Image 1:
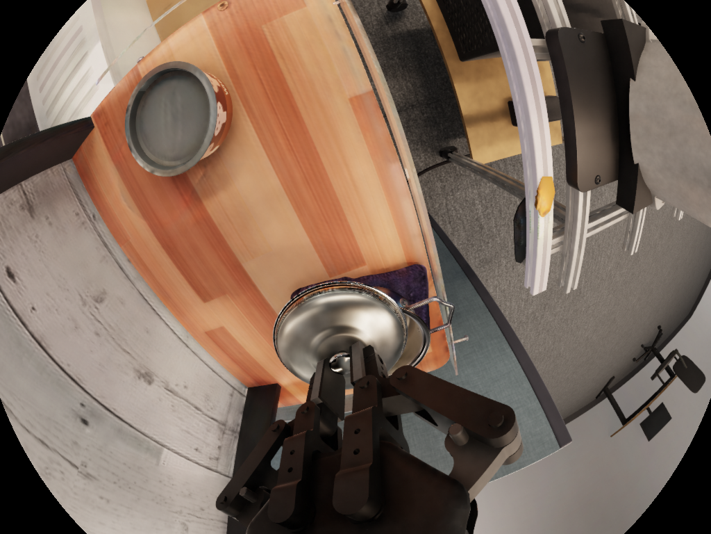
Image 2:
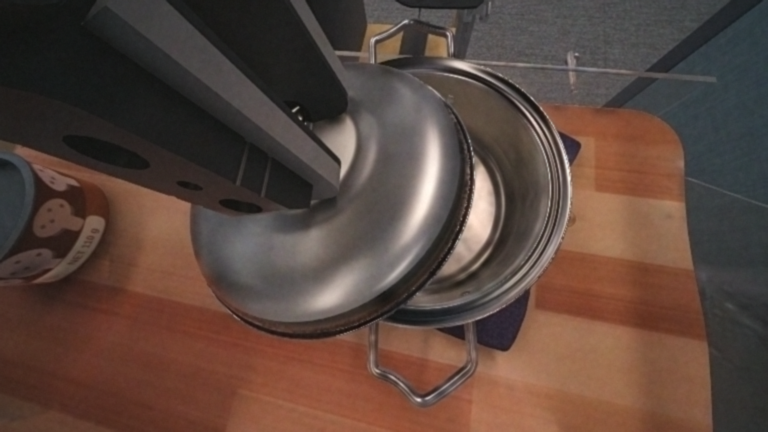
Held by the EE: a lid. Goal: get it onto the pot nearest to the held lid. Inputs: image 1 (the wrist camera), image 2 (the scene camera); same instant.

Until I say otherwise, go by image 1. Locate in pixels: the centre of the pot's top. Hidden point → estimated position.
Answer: [366, 350]
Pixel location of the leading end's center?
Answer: [341, 342]
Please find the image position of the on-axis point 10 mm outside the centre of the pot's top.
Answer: [368, 361]
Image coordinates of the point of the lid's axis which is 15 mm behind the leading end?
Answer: [342, 357]
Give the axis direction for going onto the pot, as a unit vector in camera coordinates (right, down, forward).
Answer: [-0.07, -0.54, 0.84]
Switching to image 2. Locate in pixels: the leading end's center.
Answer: [320, 177]
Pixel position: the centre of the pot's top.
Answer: [416, 175]
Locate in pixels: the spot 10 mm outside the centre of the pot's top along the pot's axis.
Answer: [417, 162]
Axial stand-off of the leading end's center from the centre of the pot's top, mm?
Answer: 10.9 mm
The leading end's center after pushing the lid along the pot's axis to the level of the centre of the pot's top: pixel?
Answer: [331, 189]
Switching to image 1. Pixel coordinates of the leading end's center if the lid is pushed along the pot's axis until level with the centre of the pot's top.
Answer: [340, 330]
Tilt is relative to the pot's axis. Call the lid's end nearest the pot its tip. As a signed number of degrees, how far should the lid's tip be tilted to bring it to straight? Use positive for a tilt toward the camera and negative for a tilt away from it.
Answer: +11°
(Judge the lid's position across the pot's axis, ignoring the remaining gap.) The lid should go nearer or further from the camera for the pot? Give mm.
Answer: Further, 24.8 mm.
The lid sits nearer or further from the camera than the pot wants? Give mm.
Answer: Nearer, 24.8 mm.
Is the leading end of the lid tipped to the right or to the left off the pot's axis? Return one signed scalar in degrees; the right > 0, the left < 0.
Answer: -3
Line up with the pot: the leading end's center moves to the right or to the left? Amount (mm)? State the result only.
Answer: 17.7 mm right
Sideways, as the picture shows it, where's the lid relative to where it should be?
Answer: Too far left
